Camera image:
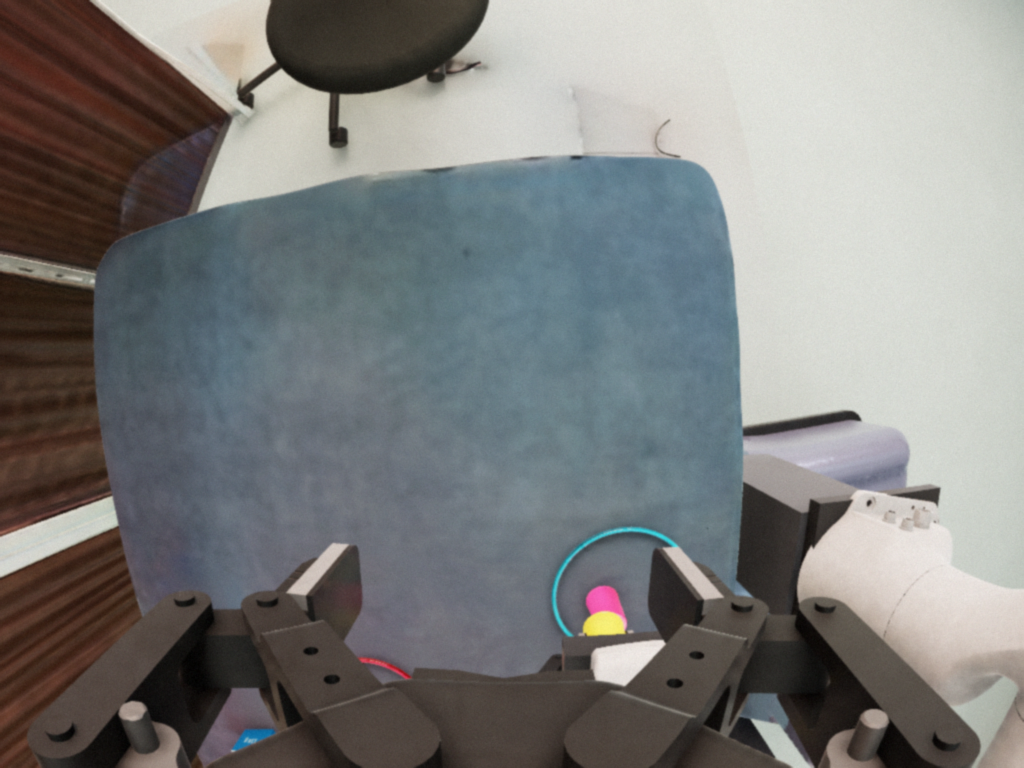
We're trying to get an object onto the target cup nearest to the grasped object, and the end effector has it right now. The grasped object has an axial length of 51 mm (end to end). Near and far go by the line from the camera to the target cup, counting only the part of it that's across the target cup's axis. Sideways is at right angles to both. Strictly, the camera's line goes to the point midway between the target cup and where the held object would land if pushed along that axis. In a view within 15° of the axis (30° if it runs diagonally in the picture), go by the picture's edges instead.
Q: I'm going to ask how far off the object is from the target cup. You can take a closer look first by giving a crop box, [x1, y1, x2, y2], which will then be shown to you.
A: [550, 570, 650, 670]
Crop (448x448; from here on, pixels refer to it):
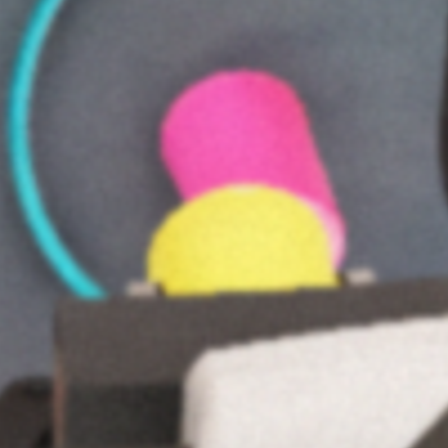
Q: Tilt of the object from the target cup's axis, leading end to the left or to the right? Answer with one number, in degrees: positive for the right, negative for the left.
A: 3
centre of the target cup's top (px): (279, 252)
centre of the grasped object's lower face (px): (238, 262)
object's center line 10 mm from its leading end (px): (244, 287)
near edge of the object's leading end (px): (212, 190)
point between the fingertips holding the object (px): (250, 332)
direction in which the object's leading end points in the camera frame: [0.05, -0.06, 1.00]
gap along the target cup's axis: 2.6 mm
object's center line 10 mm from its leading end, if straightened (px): (247, 286)
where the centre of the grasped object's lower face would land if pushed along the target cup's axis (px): (236, 256)
